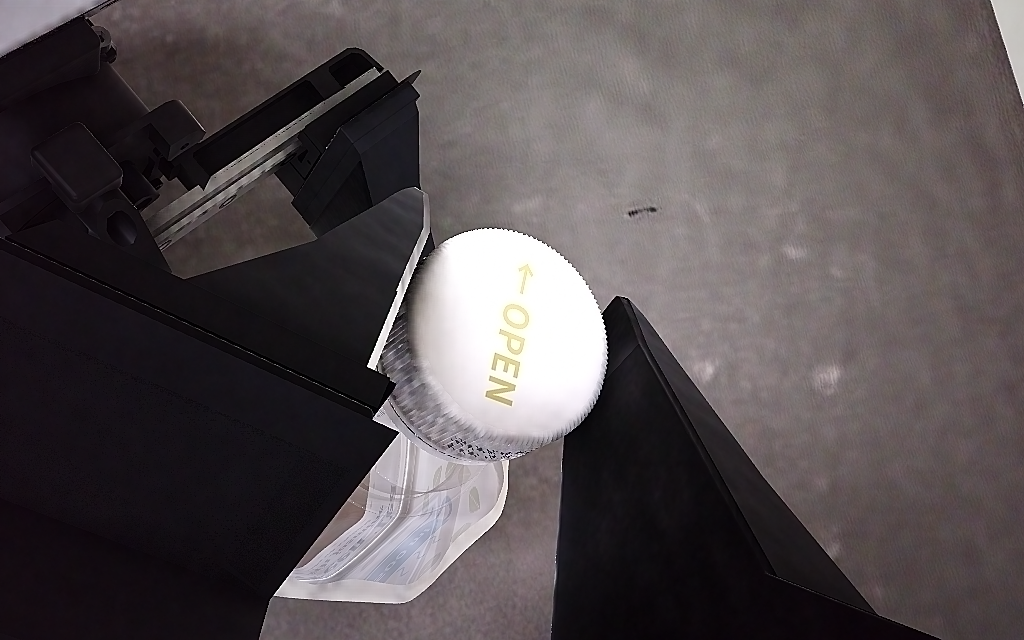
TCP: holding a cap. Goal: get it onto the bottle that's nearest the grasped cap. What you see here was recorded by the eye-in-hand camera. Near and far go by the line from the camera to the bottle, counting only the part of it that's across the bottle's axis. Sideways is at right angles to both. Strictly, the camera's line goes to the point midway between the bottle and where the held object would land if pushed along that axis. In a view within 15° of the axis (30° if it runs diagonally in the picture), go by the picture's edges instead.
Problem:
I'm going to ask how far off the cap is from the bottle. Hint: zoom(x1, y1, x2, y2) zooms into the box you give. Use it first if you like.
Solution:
zoom(270, 180, 640, 550)
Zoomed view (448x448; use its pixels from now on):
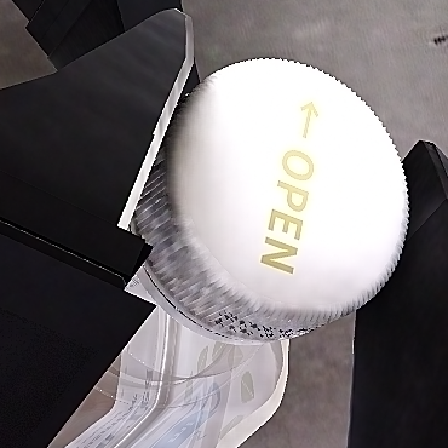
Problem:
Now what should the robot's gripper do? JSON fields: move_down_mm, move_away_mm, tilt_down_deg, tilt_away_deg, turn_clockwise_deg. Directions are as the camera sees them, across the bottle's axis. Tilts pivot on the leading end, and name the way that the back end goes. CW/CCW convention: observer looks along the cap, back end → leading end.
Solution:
{"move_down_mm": 3.8, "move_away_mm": -5.9, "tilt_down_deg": 3, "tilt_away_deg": -7, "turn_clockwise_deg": 0}
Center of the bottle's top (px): [194, 275]
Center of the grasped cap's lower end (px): [238, 220]
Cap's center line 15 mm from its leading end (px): [296, 184]
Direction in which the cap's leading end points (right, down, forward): [-0.46, 0.30, 0.84]
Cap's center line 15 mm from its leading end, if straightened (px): [286, 197]
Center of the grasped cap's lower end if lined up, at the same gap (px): [208, 269]
